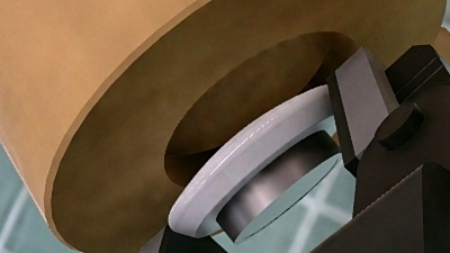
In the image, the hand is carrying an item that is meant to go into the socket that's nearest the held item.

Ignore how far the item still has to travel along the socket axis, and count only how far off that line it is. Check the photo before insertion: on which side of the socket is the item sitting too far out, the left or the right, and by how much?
The left, 5 mm
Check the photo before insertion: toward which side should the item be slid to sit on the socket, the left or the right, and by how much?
The right, 5 mm
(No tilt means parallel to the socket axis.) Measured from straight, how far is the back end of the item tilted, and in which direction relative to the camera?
14°, away from the camera
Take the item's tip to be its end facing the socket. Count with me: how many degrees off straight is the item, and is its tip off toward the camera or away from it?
14 degrees, toward the camera.
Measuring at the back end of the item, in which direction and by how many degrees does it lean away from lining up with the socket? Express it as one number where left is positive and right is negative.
-4°
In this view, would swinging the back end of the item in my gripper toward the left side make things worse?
No
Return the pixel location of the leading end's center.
[240, 138]
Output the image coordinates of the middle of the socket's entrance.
[265, 113]
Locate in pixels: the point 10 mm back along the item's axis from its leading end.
[286, 194]
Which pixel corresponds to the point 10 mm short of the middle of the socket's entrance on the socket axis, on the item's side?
[305, 167]
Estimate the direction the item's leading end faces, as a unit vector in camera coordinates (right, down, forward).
[-0.64, -0.75, 0.17]
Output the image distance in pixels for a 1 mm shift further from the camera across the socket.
3.1
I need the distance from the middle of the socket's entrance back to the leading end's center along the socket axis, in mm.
1
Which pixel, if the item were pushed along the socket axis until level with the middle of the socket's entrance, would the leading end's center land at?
[235, 131]
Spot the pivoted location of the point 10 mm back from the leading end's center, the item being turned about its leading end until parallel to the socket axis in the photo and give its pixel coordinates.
[280, 194]
